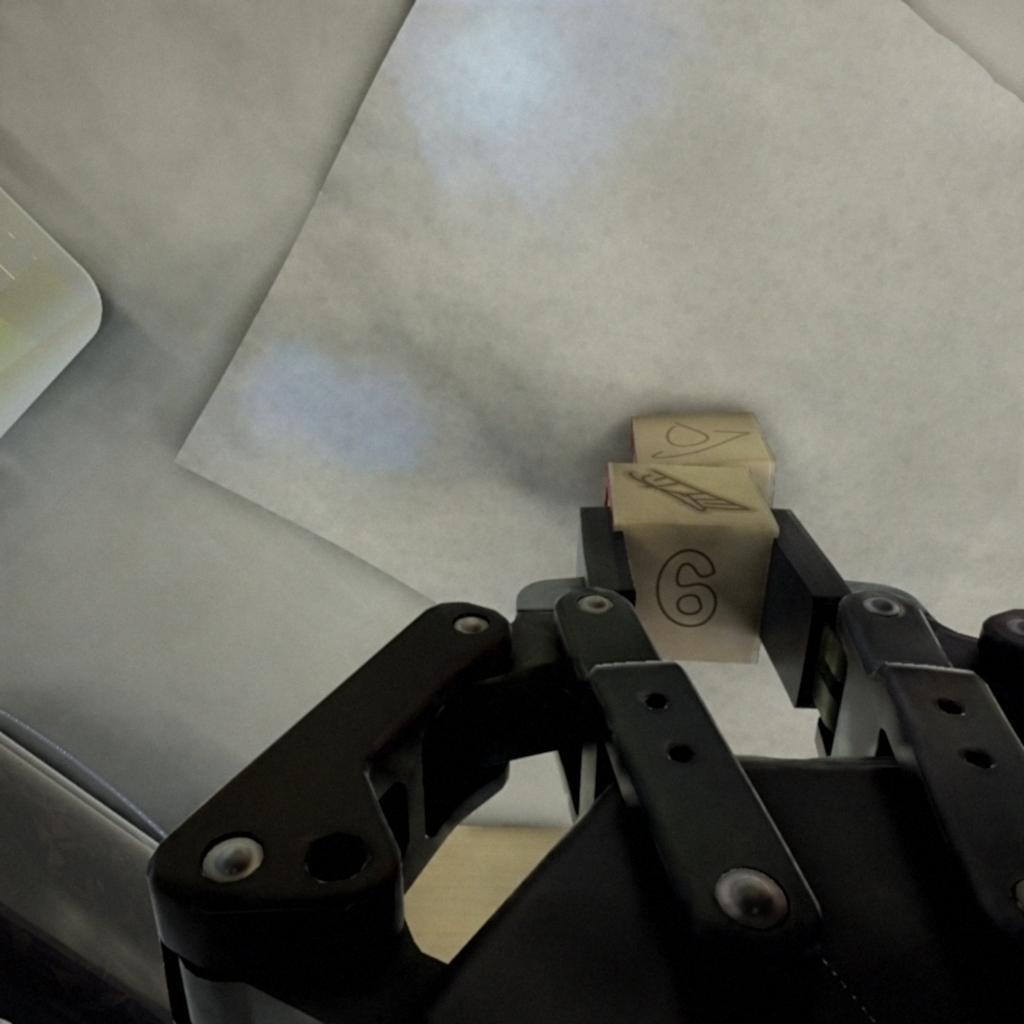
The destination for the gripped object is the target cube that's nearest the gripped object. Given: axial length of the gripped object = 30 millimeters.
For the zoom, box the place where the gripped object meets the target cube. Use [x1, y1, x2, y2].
[430, 330, 820, 720]
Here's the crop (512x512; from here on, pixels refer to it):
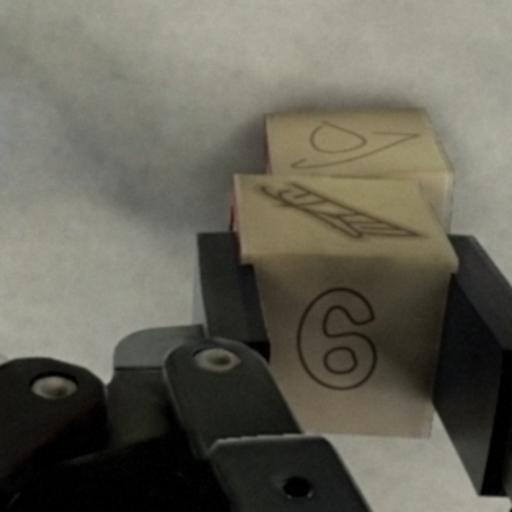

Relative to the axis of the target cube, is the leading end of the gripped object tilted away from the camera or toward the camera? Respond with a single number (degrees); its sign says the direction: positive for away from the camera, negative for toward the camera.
3

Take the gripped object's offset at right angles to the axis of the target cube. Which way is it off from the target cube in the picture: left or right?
Left

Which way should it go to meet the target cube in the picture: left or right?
Right

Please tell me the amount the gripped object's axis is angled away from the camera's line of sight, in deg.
27°

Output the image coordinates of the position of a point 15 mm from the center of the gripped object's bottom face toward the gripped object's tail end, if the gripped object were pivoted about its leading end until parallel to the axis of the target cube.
x=324, y=306

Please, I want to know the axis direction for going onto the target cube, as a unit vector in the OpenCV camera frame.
[0.08, -0.48, 0.88]

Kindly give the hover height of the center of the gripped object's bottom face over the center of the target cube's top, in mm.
5.6 mm

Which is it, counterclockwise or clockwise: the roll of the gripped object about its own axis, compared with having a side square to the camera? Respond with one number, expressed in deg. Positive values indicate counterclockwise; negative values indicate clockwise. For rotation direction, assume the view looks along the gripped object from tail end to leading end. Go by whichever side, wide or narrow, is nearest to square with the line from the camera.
-18

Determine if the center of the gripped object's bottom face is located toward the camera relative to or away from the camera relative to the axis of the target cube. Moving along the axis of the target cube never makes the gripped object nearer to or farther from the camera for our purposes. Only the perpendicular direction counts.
toward

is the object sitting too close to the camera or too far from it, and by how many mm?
too close to the camera, 3.9 mm

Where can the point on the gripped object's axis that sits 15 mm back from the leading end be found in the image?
x=326, y=301

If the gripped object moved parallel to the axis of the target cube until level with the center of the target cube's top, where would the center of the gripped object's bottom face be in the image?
x=313, y=242

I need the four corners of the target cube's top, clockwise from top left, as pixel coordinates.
x=271, y=177, x=455, y=171, x=442, y=325, x=271, y=328

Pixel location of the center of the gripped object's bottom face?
x=316, y=258

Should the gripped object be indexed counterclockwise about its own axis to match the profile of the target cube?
yes

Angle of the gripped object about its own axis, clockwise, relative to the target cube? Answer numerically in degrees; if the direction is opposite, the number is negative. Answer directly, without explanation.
5

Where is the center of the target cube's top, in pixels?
x=359, y=253
